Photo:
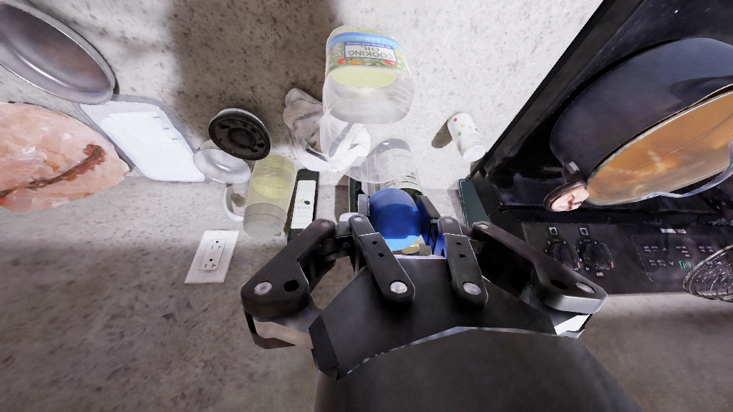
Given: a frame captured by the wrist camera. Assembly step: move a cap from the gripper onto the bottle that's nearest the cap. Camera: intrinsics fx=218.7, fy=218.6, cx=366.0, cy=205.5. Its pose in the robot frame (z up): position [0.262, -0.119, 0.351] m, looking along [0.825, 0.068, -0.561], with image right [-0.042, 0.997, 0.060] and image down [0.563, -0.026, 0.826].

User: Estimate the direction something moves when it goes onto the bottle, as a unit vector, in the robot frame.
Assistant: [0.00, 0.00, -1.00]
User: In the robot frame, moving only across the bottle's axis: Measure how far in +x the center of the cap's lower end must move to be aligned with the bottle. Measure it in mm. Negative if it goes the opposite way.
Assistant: 2
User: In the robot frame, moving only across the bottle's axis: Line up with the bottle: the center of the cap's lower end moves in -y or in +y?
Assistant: -y
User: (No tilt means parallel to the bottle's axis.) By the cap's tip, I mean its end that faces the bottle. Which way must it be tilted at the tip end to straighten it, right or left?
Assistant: right
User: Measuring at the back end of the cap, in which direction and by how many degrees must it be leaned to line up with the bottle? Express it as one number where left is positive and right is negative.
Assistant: +3°
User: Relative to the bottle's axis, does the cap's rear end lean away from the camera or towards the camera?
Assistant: towards
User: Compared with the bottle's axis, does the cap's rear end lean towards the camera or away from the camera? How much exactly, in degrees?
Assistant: 26° towards
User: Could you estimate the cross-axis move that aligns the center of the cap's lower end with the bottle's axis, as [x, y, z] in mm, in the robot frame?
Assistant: [1.5, -3.7, 0.0]
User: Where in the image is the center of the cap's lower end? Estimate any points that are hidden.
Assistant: (389, 210)
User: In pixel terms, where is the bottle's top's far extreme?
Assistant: (383, 197)
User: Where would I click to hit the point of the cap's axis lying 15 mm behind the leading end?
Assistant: (392, 220)
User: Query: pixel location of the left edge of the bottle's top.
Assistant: (361, 188)
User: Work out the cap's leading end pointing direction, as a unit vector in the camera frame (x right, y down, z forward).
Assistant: [-0.04, -0.50, 0.87]
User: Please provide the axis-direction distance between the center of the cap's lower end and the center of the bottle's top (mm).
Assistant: 27
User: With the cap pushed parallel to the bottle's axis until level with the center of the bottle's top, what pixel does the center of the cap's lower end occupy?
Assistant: (385, 184)
